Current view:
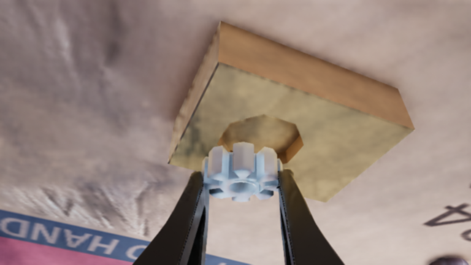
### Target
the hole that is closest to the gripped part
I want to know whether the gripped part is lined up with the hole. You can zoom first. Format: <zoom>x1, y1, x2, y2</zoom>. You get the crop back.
<zoom>80, 0, 310, 230</zoom>
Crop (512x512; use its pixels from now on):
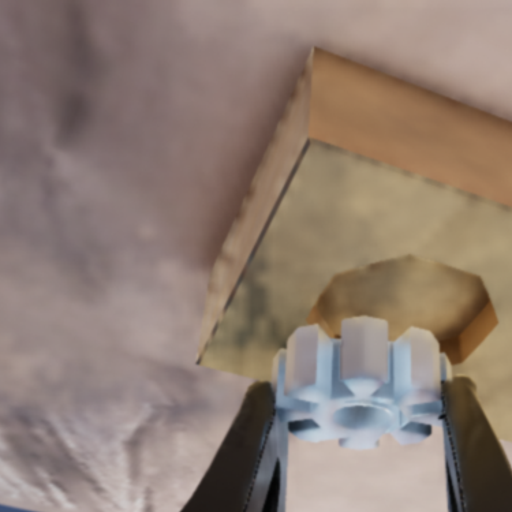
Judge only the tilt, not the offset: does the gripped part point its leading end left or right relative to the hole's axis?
right
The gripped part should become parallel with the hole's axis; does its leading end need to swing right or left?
left
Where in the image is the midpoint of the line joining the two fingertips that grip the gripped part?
(363, 395)
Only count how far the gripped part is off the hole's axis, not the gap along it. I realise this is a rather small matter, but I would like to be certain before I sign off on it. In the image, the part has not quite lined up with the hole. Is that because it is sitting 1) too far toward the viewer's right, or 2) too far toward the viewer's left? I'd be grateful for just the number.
2
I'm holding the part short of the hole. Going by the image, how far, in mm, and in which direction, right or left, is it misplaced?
7.9 mm, left
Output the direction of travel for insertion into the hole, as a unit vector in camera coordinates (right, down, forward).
[0.00, -0.75, 0.66]
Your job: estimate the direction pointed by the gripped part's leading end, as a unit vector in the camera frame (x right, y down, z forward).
[0.02, -0.85, 0.52]
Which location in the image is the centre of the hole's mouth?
(402, 321)
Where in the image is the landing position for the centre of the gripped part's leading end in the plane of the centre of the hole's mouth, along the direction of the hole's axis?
(361, 315)
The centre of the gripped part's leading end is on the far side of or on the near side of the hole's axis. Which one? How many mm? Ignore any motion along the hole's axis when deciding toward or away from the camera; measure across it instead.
2.3 mm to the near side
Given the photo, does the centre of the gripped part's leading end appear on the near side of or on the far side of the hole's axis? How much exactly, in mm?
2.3 mm to the near side
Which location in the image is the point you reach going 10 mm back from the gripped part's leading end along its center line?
(361, 407)
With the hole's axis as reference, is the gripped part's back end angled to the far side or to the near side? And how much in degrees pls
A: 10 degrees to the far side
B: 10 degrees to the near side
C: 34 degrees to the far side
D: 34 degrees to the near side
A
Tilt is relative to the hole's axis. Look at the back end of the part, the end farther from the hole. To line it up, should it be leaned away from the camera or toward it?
Toward it
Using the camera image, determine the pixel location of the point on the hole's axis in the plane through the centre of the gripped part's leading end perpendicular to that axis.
(404, 364)
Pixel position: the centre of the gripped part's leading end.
(362, 358)
